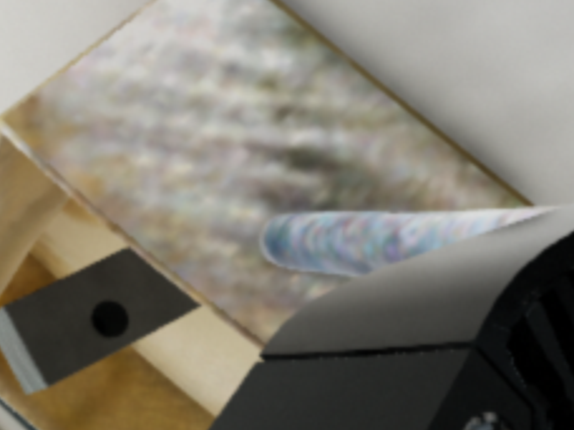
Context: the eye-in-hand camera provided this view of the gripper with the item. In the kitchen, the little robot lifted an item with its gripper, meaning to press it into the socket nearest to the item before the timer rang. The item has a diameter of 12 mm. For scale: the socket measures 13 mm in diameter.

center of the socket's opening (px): [110, 319]
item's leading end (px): [280, 240]
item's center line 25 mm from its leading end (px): [333, 242]
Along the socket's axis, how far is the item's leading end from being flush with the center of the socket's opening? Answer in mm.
Can't tell exactly from this far: roughly 124 to 161 mm. A closer look would help.
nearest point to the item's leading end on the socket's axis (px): [272, 232]
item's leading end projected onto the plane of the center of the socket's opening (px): [115, 324]
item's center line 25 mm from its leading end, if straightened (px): [331, 213]
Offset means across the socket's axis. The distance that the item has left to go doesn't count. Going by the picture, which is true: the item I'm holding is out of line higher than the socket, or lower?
lower
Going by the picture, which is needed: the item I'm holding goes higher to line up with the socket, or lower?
higher
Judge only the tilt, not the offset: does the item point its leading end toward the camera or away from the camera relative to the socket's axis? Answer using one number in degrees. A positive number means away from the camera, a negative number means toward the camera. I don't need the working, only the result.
5.7
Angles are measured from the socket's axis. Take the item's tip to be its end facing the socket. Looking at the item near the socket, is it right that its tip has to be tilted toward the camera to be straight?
Yes
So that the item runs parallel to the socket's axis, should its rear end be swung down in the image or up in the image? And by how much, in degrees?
11.9 deg up
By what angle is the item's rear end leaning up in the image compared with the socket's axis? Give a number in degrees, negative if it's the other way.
-11.9
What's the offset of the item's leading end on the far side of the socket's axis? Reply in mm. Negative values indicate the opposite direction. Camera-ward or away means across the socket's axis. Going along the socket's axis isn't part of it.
0.7
